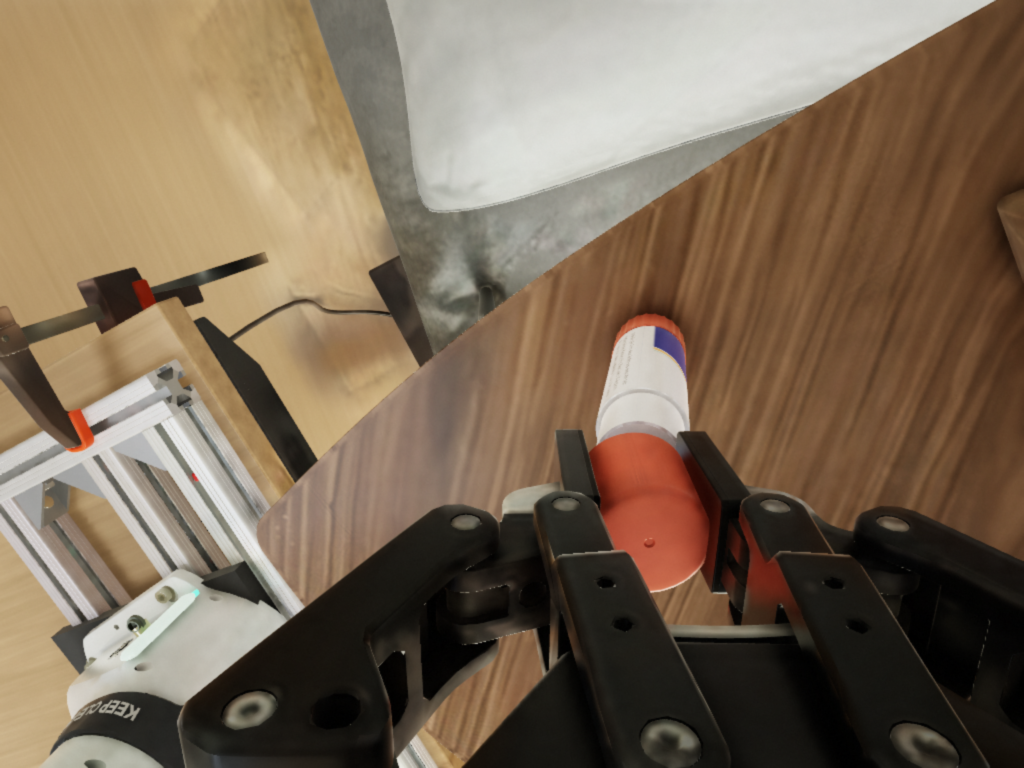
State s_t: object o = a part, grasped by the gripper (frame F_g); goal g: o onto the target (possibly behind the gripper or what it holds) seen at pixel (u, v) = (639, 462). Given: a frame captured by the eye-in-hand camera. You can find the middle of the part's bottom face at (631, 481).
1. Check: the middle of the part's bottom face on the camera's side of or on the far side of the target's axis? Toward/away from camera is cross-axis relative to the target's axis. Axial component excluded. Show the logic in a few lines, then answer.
Leading end at (631, 481), target at (639, 462)
Gap along the axis ≈ 8.2 mm
Pushed straight on, it lands at (632, 465)
Its miss has a component of 3.8 px away from the camera
Scale that way ≈ 3.49 px/mm
Offset = 3.8 / 3.49 = 1.1 mm
=> far side
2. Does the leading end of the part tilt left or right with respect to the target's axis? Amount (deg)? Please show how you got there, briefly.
Leading end at (631, 481)
20 mm back along its center line: (644, 527)
If it were straight, that would be at (626, 525)
The difference has a component of 18.1 px right
At about 4.7 px/mm, that's 18.1 / 4.7 = 3.9 mm
Its back end leans asin(3.9 / 20) = 11° that way, so its leading end points left
=> 11 degrees left
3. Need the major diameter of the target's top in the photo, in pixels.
93
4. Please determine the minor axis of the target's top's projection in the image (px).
80
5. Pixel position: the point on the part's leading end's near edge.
(635, 432)
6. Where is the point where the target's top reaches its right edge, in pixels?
(686, 467)
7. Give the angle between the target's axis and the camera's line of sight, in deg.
27
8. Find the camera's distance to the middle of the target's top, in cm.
17.6 cm
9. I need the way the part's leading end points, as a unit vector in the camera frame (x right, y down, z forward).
[0.02, -0.37, 0.93]
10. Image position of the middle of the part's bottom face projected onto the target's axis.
(637, 478)
